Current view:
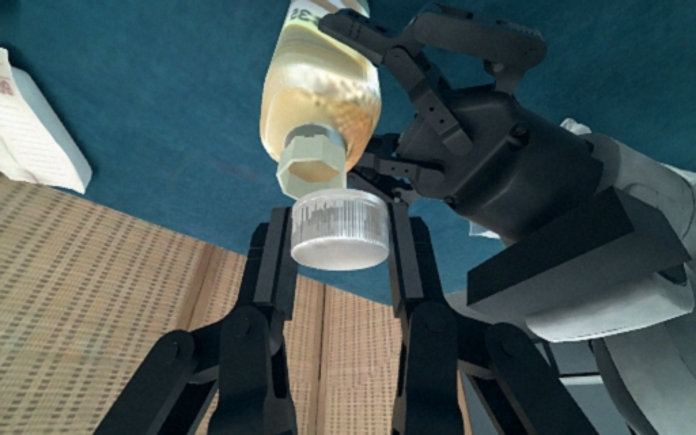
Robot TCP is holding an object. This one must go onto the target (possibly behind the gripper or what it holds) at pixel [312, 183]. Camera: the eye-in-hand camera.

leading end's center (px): x=340, y=213
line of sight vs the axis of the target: 48 degrees
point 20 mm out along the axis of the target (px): x=308, y=220
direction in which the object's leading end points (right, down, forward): [-0.01, -0.89, 0.45]
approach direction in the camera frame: [0.00, -0.82, 0.58]
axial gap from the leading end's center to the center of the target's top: 19.0 mm
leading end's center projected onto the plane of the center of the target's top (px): x=341, y=177
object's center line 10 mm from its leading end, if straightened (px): x=339, y=235

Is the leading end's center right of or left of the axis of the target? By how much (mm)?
right, 12.4 mm

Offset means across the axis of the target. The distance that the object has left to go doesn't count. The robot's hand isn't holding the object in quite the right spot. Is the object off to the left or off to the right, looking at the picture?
It's off to the right.

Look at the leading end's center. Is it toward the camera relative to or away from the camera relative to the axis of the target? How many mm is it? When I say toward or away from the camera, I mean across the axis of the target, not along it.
toward, 4.9 mm

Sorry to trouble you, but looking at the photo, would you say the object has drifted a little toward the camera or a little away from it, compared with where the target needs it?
toward

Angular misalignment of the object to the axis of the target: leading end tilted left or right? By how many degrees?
left, 2 degrees

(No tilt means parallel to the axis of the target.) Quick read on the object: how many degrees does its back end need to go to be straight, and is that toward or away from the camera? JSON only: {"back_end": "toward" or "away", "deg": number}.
{"back_end": "toward", "deg": 9}

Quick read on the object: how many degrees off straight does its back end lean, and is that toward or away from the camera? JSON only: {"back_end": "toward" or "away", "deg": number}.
{"back_end": "away", "deg": 9}
